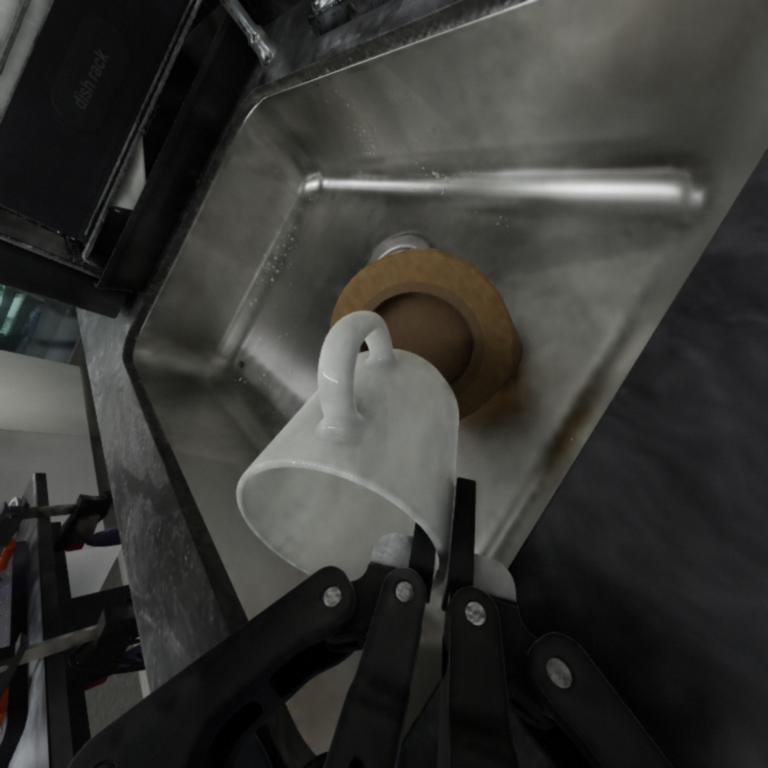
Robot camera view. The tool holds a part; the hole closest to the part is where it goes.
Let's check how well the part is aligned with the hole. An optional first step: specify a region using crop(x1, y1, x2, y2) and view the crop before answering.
crop(200, 220, 580, 600)
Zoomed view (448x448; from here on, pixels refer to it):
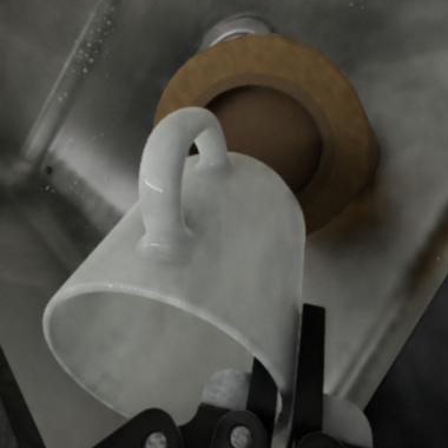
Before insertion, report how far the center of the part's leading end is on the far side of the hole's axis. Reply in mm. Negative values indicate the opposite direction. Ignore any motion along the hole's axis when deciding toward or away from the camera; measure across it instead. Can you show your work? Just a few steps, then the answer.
Leading end at (230, 208), hole at (252, 154)
Gap along the axis ≈ 32.6 mm
Pushed straight in, it lands at (242, 181)
Its miss has a component of 29.1 px further from the camera
Scale that way ≈ 1.58 px/mm
Offset = 29.1 / 1.58 = 18.4 mm
Answer: +18.4
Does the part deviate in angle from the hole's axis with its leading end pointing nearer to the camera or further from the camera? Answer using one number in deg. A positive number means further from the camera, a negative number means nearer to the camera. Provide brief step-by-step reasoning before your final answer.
Leading end at (230, 208)
50 mm back along its center line: (200, 280)
If it were straight, that would be at (203, 271)
The difference has a component of 10.5 px further from the camera
At about 1.91 px/mm, that's 10.5 / 1.91 = 5.5 mm
Its tail end leans asin(5.5 / 50) = 6° that way, so its leading end points nearer to the camera
Answer: -6
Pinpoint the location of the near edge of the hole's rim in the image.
(280, 90)
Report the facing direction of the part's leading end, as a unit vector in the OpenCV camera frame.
[0.27, -0.54, 0.80]
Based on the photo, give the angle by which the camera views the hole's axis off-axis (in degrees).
22
